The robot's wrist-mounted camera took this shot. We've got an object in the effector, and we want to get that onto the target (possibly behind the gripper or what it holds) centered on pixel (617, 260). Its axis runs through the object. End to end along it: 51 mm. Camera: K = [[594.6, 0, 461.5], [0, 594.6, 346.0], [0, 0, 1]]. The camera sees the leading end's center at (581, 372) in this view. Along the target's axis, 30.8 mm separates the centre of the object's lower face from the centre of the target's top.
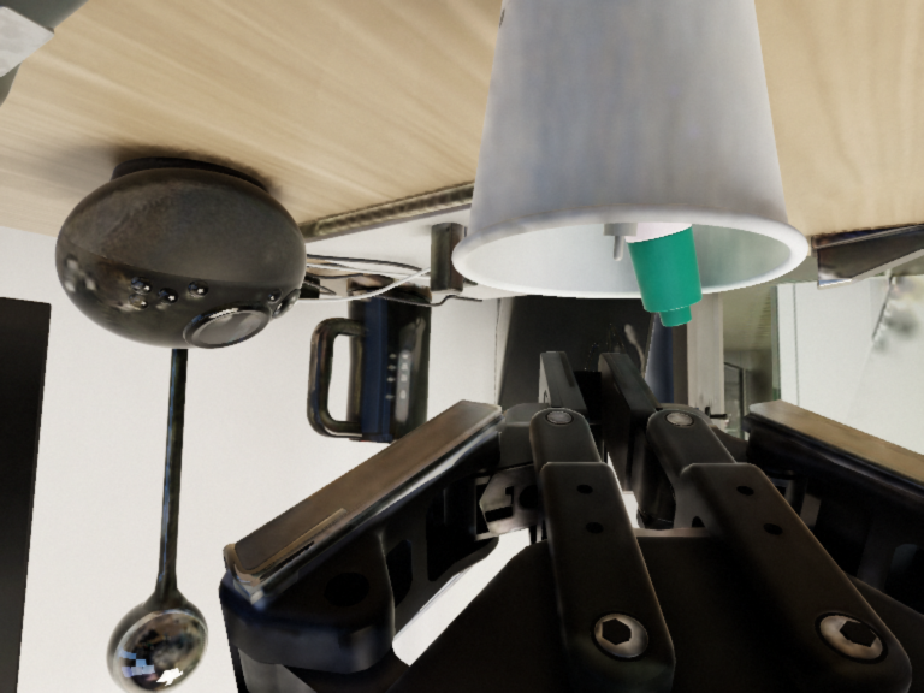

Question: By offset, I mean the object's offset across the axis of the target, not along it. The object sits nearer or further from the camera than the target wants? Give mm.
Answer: Further, 2.5 mm.
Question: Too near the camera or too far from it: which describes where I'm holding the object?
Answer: Too far from it.
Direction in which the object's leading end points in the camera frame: [0.01, -1.00, 0.10]
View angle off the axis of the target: 77°
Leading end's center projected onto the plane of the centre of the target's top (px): (581, 263)
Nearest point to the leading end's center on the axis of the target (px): (618, 372)
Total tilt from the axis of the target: 1°
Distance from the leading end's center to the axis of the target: 10.3 mm
